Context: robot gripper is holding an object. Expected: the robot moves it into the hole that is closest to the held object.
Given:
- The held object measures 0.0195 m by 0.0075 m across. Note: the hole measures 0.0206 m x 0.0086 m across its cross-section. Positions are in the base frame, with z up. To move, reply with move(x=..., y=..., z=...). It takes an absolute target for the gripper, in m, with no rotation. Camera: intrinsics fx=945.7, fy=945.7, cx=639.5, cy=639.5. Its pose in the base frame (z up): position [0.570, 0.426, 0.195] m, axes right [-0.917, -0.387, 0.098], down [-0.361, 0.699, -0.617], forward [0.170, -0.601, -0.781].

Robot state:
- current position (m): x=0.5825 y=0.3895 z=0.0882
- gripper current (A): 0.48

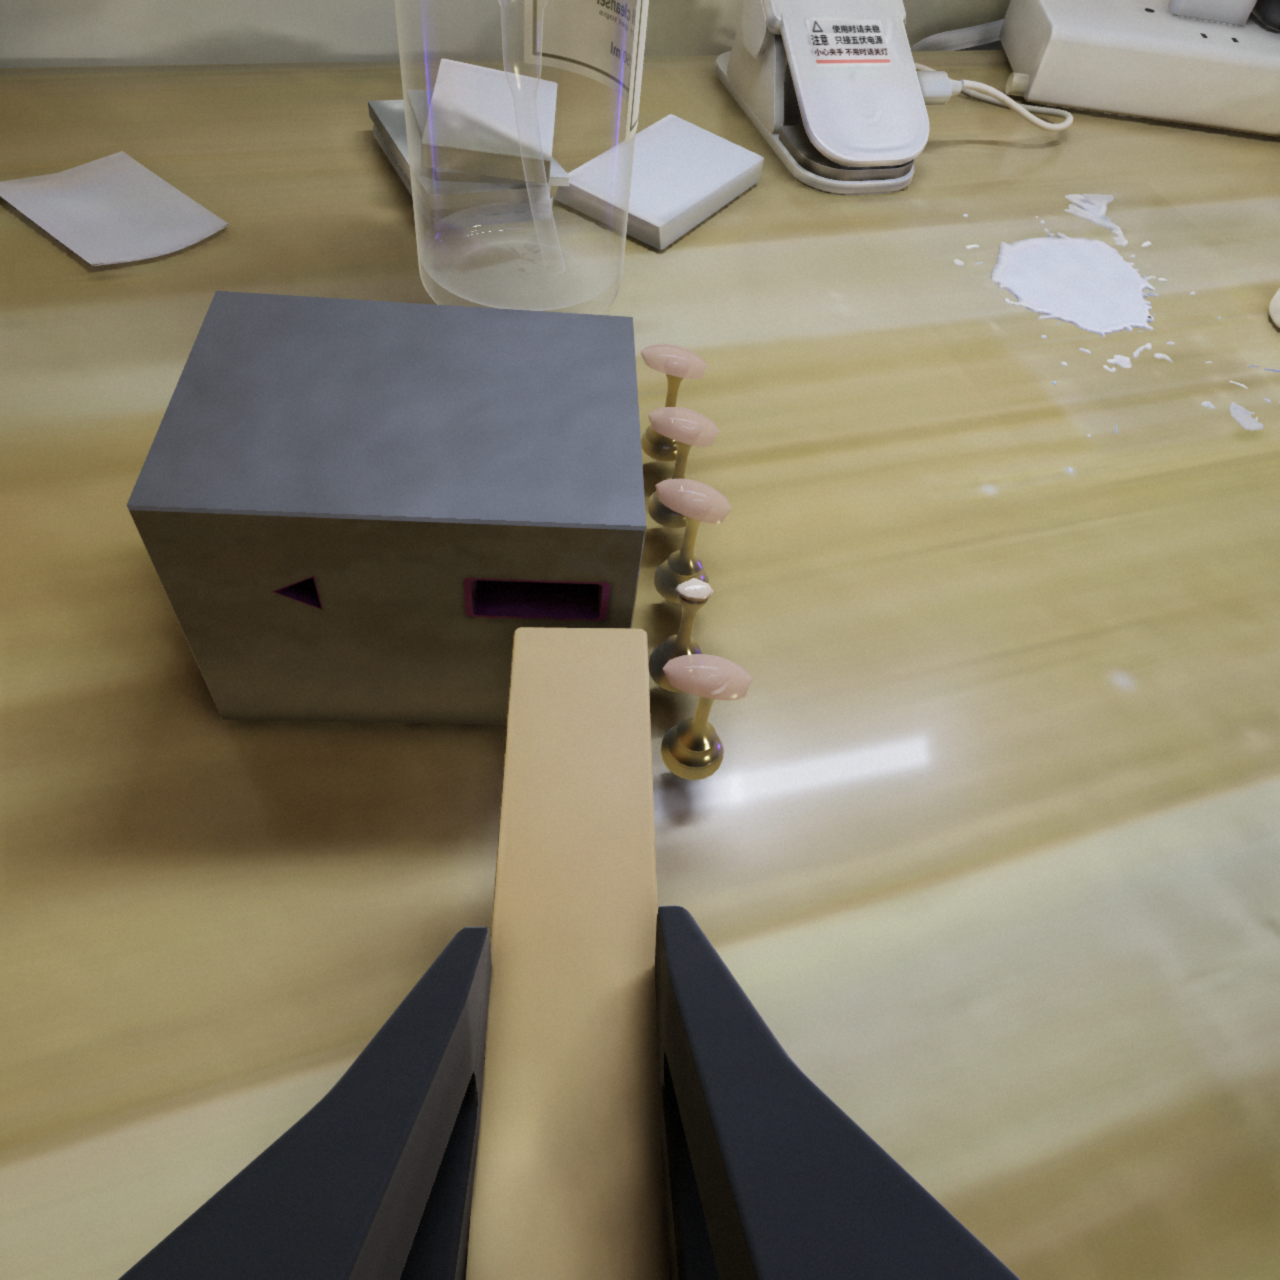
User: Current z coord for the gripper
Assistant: 0.0882 m

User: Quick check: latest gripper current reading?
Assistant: 0.48 A

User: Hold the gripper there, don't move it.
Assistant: move(x=0.5825, y=0.3895, z=0.0882)
